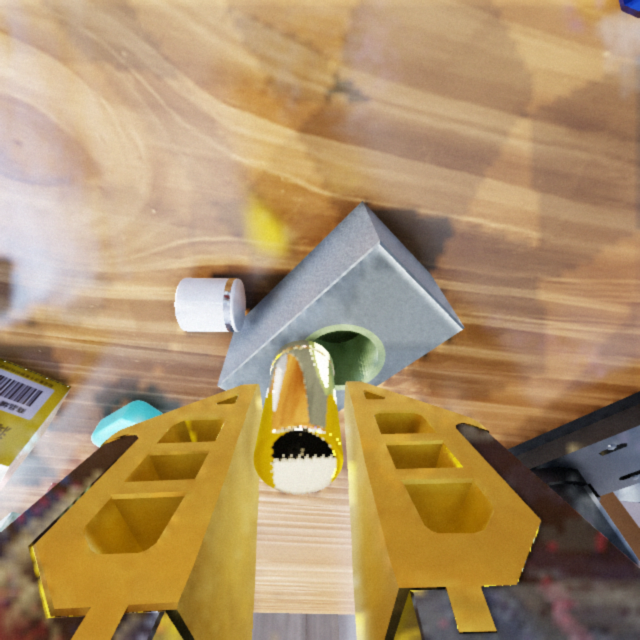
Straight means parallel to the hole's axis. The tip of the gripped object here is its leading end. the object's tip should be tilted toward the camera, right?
yes
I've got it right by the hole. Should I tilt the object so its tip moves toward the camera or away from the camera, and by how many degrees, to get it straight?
Tip toward the camera, 13°
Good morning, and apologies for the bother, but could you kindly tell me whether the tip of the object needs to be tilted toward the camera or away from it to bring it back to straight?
Toward
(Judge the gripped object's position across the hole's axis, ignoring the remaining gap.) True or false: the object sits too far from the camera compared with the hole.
False
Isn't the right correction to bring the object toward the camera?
No
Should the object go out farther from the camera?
Yes
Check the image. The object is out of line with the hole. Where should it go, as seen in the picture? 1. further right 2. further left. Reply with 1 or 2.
1
